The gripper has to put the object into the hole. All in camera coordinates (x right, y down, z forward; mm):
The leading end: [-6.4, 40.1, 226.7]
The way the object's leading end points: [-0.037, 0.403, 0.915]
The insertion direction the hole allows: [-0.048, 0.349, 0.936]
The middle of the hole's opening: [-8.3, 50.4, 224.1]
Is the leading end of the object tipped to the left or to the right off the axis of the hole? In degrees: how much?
Right, 1°
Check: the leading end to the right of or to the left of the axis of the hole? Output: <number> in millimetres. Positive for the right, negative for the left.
2
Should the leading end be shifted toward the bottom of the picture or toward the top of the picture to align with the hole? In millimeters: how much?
Down, 11 mm
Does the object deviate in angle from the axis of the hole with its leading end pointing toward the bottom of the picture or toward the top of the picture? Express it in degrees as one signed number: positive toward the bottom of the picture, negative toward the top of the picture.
3
